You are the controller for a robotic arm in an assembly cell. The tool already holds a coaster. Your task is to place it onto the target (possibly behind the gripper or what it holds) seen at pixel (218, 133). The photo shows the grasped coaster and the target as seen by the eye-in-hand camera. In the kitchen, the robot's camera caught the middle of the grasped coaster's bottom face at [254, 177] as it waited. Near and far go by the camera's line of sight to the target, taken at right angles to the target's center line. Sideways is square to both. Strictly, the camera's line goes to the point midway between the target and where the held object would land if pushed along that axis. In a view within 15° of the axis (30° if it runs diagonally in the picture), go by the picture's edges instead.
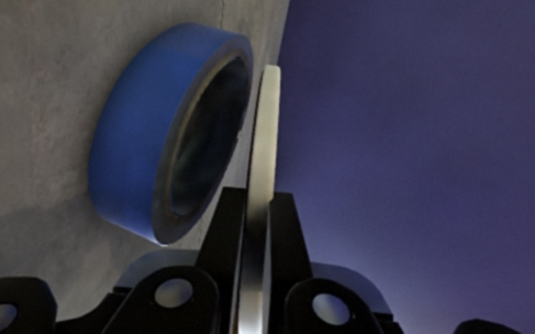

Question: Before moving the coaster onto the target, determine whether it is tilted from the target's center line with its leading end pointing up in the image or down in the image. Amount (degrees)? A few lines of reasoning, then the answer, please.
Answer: Leading end at [254, 177]
10 mm back along its center line: [276, 179]
If it were straight, that would be at [275, 185]
The difference has a component of 5.3 px up in the image
At about 2.37 px/mm, that's 5.3 / 2.37 = 2.2 mm
Its tail end leans asin(2.2 / 10) = 13° that way, so its leading end points down in the image
=> down, 13 degrees
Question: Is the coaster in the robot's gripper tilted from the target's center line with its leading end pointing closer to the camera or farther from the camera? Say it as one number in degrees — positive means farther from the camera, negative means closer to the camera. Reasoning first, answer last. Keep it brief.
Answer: If it were straight, the coaster would be seen about 83° from end-on
It's seen about 87° from end-on
Its tail end leans 87 - 83 = 4° farther from the camera, so its leading end points closer to the camera
=> -4
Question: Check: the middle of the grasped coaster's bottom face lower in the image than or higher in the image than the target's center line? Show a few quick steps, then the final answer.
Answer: Leading end at [254, 177], target at [218, 133]
Gap along the axis ≈ 22.1 mm
Pushed straight on, it lands at [211, 161]
Its miss has a component of 29.2 px down in the image
Scale that way ≈ 2.23 px/mm
Offset = 29.2 / 2.23 = 13.1 mm
=> lower
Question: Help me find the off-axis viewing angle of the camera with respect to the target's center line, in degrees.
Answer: 73 degrees
